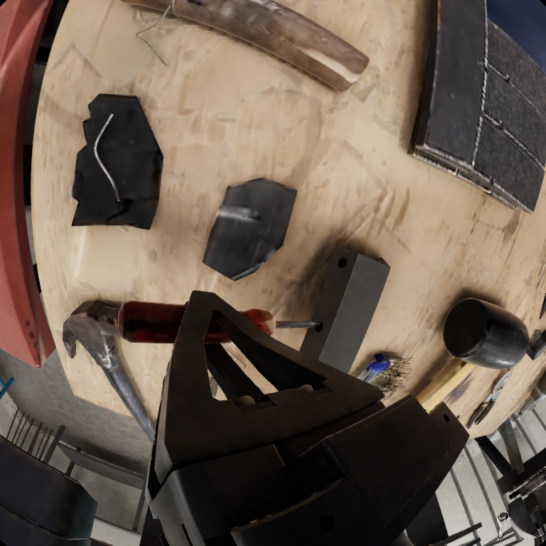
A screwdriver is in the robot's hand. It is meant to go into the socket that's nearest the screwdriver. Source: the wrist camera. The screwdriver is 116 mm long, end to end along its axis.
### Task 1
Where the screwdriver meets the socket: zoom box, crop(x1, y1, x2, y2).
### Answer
crop(260, 270, 360, 370)
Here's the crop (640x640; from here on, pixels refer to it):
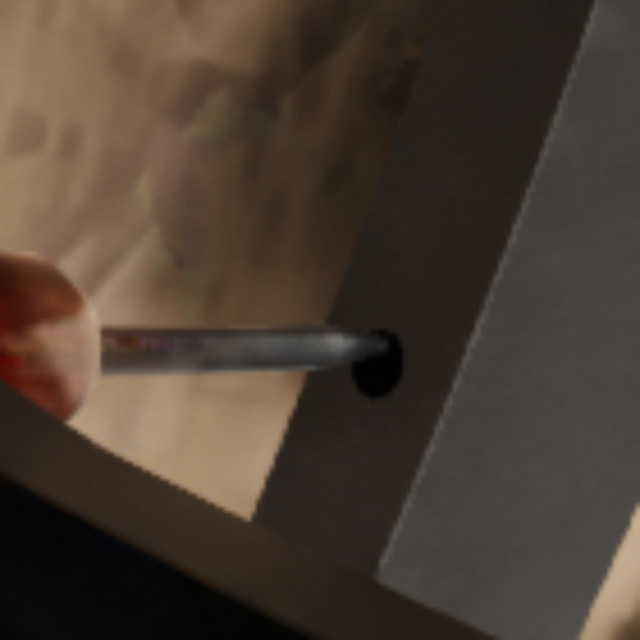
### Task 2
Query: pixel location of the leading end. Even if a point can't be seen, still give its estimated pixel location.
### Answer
x=384, y=344
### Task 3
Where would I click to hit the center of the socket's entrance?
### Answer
x=377, y=364
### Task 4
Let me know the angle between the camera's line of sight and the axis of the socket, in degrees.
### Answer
44
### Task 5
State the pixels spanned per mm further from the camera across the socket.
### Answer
7.1
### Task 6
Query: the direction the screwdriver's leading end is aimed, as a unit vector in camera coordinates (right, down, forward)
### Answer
[0.79, 0.11, 0.60]
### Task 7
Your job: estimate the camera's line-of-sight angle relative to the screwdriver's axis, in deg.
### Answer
42
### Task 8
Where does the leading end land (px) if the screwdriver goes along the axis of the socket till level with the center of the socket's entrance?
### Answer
x=403, y=346
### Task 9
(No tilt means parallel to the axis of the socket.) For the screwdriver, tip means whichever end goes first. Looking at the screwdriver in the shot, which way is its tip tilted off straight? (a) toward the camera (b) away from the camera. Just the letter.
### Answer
b
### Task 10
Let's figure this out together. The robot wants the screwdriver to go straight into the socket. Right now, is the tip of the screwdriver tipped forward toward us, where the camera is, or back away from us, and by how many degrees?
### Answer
Back away from us, 2 degrees.
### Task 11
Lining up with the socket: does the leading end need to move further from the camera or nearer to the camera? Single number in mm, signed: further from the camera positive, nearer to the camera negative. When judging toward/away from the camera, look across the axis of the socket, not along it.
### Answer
3.4
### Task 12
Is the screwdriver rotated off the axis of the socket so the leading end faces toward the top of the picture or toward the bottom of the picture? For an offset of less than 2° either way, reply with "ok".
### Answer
up
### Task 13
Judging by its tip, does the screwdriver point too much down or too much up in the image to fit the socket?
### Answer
up
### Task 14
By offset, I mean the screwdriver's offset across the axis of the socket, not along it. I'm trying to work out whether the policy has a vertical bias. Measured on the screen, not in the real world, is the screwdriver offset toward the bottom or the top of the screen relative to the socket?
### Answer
Top
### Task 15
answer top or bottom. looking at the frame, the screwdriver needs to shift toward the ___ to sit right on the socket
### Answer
bottom
